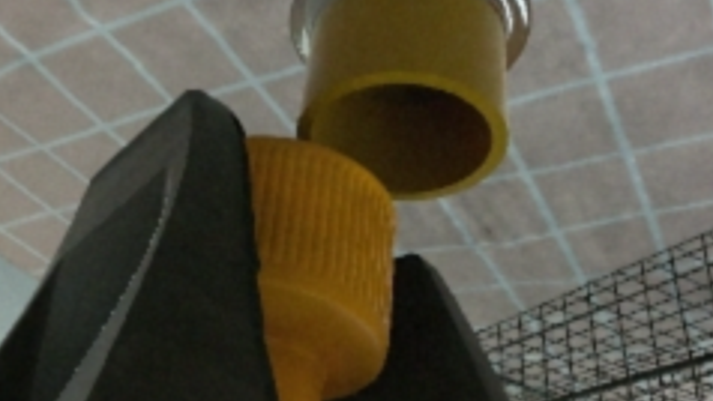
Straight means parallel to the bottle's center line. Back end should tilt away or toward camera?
away
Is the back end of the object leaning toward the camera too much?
Yes
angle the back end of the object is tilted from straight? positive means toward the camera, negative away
+6°
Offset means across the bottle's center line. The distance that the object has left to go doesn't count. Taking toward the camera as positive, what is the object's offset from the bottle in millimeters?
-9 mm
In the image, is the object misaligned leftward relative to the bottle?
Yes
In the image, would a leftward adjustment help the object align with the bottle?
No
